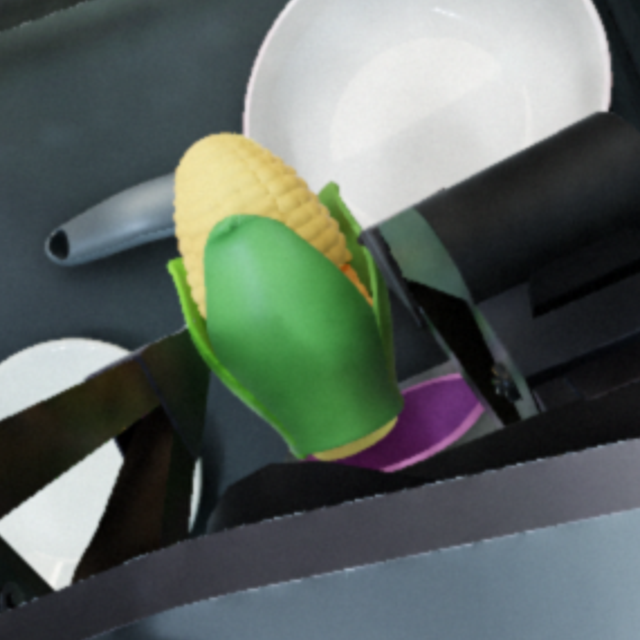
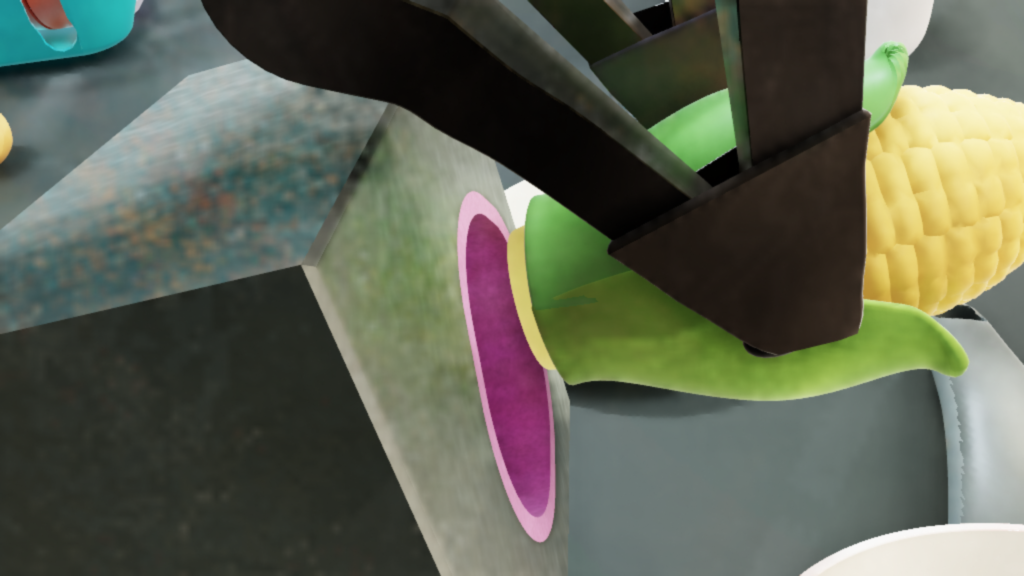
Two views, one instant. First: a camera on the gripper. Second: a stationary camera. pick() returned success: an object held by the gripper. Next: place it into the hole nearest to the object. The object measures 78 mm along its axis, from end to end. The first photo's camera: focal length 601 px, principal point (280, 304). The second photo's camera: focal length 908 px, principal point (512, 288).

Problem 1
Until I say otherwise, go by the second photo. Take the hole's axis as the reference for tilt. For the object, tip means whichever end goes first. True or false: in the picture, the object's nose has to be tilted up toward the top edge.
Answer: True
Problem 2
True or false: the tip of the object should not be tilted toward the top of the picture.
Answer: False
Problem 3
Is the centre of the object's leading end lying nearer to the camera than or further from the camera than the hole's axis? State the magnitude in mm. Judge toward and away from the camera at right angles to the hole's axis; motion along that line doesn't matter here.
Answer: 5.5 mm further
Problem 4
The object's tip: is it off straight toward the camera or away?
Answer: Away, by 2°.
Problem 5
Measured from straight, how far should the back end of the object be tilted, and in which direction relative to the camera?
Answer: 2°, away from the camera
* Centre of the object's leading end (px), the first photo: (355, 435)
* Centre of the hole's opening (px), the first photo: (395, 424)
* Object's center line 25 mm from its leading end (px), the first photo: (309, 343)
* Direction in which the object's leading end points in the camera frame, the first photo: [0.45, 0.89, 0.11]
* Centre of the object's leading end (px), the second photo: (528, 300)
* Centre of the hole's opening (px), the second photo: (514, 360)
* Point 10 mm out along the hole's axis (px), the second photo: (579, 347)
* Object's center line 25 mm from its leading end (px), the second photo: (687, 261)
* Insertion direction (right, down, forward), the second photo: [-0.96, 0.21, 0.19]
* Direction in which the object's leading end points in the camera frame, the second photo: [-0.95, 0.24, 0.22]
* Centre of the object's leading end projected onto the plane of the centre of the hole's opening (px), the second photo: (510, 304)
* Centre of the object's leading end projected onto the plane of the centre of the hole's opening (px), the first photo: (360, 445)
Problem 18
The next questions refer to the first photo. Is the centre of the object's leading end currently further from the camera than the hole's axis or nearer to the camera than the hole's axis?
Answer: Nearer
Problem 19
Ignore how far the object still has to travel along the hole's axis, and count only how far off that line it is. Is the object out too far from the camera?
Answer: No
